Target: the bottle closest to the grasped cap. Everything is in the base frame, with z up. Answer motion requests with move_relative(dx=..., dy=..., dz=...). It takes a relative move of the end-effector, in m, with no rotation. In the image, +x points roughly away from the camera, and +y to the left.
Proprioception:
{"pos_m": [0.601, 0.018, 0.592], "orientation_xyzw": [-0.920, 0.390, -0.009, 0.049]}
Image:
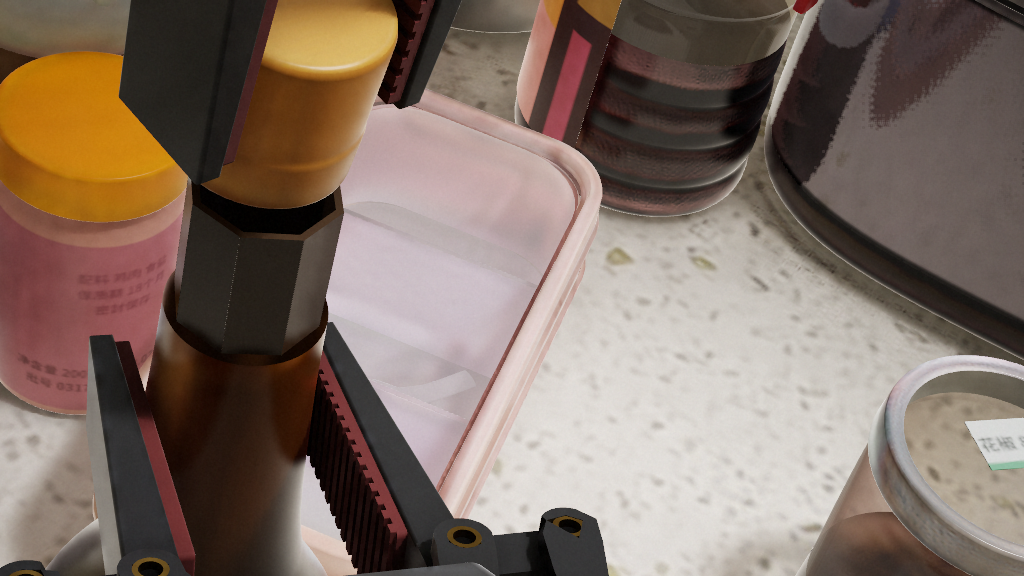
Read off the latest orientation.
[-0.920, 0.390, -0.009, 0.049]
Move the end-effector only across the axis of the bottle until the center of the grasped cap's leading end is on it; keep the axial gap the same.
move_relative(dx=-0.003, dy=-0.003, dz=0.000)
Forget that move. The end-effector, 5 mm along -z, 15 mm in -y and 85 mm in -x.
move_relative(dx=-0.085, dy=-0.015, dz=-0.005)
